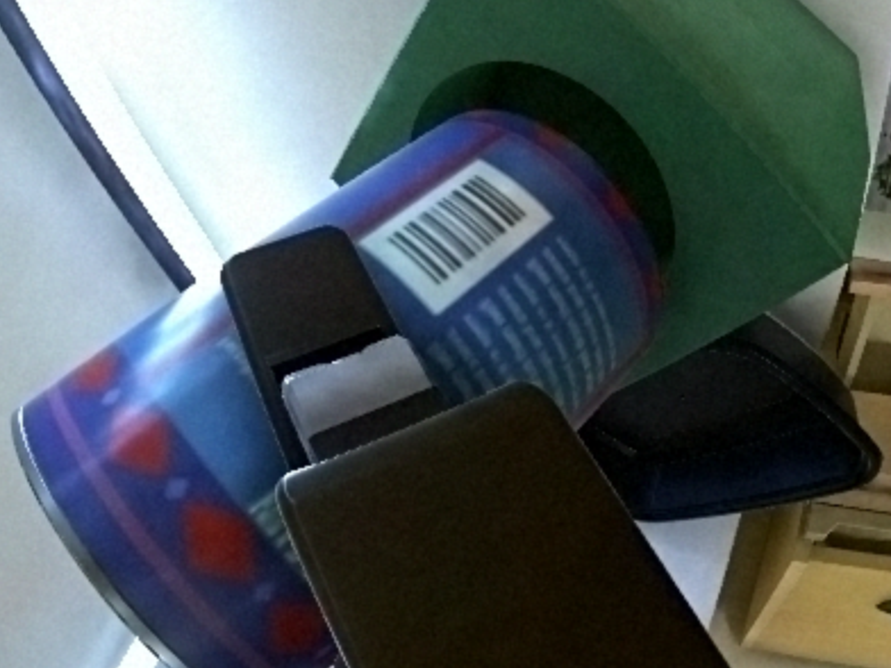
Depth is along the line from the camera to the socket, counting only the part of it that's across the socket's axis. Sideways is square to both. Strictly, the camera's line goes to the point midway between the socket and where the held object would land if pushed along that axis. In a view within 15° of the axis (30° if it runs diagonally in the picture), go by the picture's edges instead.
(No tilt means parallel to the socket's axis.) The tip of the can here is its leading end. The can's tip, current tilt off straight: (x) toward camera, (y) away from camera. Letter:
x
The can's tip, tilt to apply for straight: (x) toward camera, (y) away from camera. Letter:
y
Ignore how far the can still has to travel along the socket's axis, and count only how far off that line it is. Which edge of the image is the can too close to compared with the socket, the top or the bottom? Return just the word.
bottom
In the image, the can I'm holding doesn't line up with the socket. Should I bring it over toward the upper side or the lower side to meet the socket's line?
upper
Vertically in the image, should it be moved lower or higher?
Higher
